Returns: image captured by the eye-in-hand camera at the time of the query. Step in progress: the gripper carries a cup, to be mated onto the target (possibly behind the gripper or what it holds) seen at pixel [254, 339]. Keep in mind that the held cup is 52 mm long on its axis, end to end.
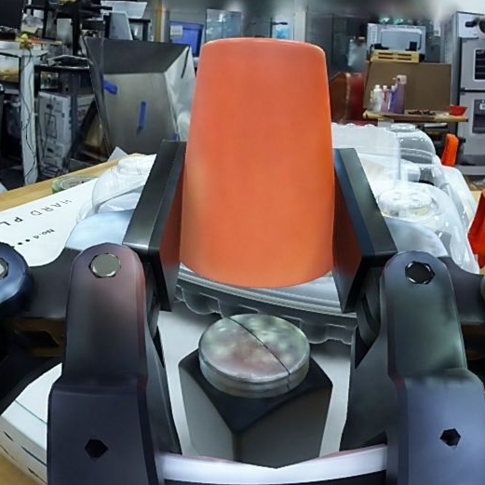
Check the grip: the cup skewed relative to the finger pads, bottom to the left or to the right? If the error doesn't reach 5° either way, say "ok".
ok
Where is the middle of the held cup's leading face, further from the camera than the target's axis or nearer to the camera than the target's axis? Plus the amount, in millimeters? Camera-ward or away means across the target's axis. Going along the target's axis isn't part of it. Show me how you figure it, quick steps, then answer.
Bottom at (256, 253), target at (254, 339)
Gap along the axis ≈ 27.6 mm
Pushed straight on, it lands at (254, 331)
Its miss has a component of 8.7 px further from the camera
Scale that way ≈ 2.23 px/mm
Offset = 8.7 / 2.23 = 3.9 mm
Final answer: Further, 3.9 mm
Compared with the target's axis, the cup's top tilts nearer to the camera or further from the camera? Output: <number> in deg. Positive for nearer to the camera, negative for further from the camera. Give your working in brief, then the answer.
If it were straight, the cup would be seen about 60° from end-on
It's seen about 66° from end-on
Its top leans 66 - 60 = 6° further from the camera, so its bottom points nearer to the camera
Final answer: -6
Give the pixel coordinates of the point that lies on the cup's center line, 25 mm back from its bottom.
(258, 159)
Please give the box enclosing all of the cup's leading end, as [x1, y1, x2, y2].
[175, 227, 336, 290]
